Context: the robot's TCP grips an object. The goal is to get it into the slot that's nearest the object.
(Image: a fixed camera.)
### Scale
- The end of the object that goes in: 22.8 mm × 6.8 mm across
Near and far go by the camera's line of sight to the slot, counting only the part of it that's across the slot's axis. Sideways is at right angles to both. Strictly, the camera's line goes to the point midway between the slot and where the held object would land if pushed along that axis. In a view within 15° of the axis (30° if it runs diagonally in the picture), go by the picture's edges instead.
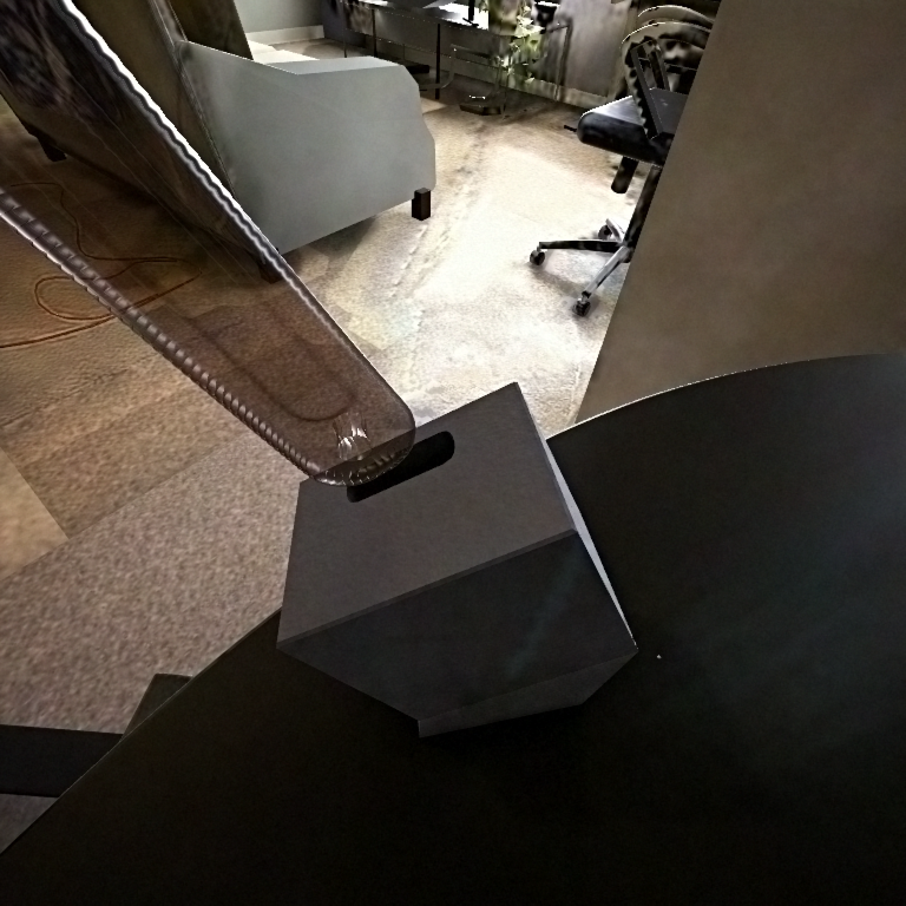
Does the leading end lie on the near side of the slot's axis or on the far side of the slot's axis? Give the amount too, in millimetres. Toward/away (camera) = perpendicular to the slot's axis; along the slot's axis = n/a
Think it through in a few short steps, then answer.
Leading end at (383, 465), slot at (398, 466)
Gap along the axis ≈ 3.1 mm
Pushed straight in, it lands at (391, 475)
Its miss has a component of 1.7 px to the near side
Scale that way ≈ 3.07 px/mm
Offset = 1.7 / 3.07 = 0.6 mm
Answer: 0.6 mm to the near side

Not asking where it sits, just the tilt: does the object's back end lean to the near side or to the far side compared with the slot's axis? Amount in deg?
5° to the near side

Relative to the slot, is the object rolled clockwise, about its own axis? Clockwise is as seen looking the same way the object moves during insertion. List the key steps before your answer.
Across its leading end, its midline runs from (354, 482) to (412, 448)
Matched to the slot, that would run from (354, 479) to (413, 452)
So it's rolled about 7° counterclockwise
Answer: No
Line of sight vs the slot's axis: 52°
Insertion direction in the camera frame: [0.43, 0.62, 0.66]
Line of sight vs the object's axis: 48°
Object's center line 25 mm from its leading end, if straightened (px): (302, 373)
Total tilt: 6°
